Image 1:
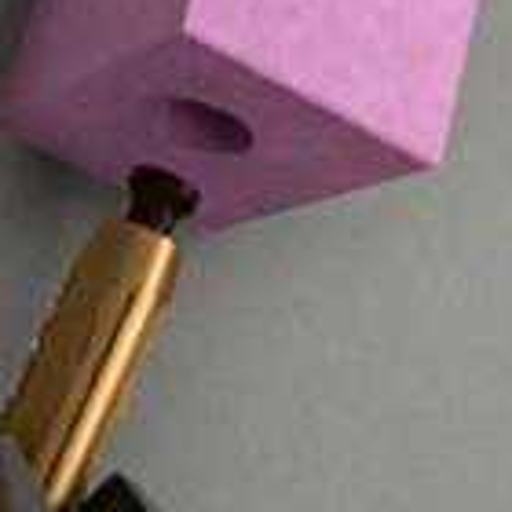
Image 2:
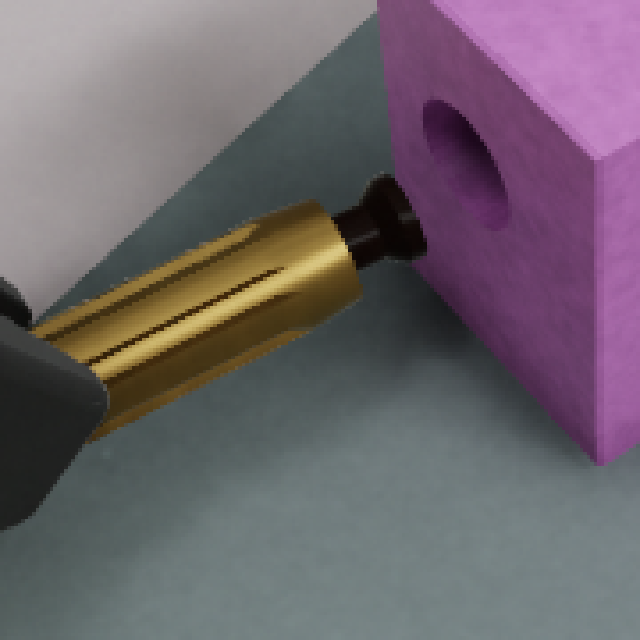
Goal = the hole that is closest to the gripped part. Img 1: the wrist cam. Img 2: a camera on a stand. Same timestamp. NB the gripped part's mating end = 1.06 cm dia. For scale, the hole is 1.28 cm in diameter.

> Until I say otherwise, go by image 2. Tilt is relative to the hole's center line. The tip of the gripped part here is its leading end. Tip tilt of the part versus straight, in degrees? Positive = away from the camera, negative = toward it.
-6°
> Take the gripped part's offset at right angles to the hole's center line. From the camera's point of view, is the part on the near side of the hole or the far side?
The far side.
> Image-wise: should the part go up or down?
Up
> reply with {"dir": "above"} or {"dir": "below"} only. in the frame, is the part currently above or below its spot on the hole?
{"dir": "below"}
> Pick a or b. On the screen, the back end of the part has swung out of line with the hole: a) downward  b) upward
b
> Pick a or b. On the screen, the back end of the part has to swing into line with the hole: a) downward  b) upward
a
